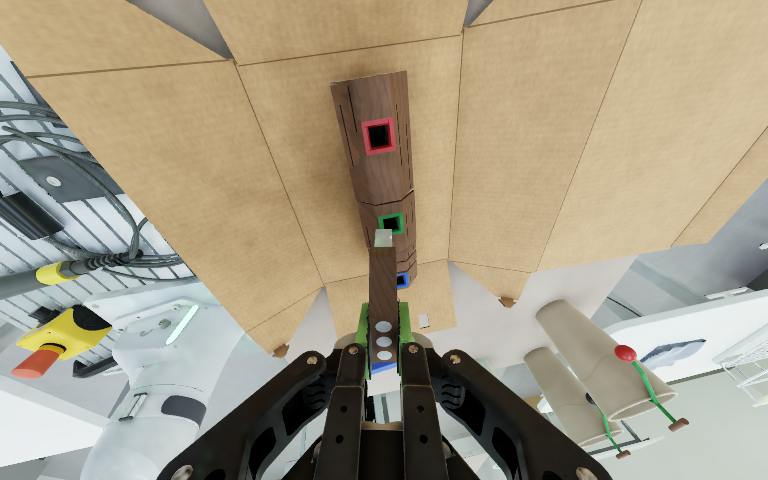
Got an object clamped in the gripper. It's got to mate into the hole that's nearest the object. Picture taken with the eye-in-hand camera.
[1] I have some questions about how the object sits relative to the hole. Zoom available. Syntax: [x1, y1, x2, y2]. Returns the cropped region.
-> [330, 200, 430, 300]
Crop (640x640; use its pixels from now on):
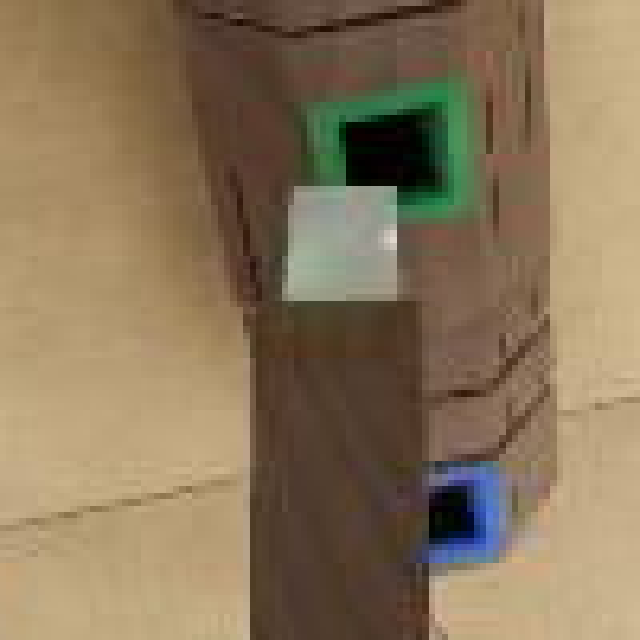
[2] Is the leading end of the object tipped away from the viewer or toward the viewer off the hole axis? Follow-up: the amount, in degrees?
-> Away, 9°
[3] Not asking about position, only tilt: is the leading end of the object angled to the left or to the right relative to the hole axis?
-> Right
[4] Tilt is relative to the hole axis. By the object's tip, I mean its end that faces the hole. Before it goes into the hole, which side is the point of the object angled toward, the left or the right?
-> It's angled toward the right.
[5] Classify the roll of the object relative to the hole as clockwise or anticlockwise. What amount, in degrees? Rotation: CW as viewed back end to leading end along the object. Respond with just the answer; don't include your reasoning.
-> Clockwise, 6°
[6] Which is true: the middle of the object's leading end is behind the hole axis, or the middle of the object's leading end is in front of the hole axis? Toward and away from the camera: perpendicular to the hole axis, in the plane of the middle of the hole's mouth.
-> In front
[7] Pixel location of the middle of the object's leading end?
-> (344, 217)
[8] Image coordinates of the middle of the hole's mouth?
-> (393, 160)
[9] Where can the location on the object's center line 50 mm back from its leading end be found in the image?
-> (339, 471)
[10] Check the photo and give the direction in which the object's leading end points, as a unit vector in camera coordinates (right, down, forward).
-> [0.01, -0.49, 0.87]
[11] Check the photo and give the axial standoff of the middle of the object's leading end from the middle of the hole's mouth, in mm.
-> 15.7 mm
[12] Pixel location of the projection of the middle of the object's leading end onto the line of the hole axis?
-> (417, 226)
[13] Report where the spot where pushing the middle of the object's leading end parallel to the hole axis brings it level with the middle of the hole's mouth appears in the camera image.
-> (324, 151)
